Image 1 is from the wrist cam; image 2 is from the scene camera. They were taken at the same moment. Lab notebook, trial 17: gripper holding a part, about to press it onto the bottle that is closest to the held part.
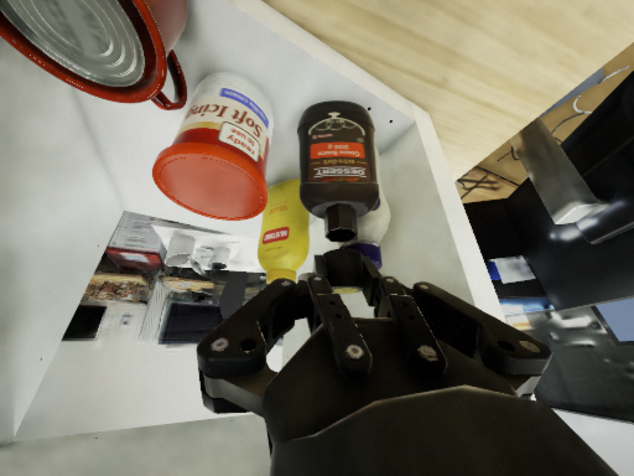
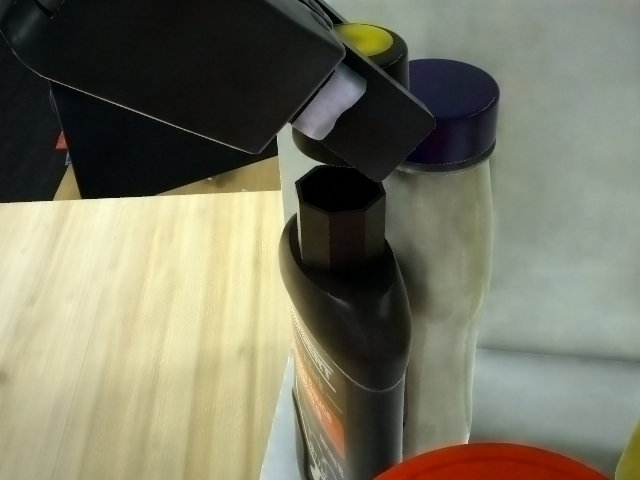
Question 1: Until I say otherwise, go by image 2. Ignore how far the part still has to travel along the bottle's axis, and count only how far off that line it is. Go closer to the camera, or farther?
Closer.
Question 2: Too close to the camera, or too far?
Too far.
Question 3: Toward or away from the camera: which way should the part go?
Toward the camera
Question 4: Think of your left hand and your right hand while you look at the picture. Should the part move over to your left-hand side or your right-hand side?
It should move over to the left-hand side.
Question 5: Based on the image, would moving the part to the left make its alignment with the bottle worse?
No
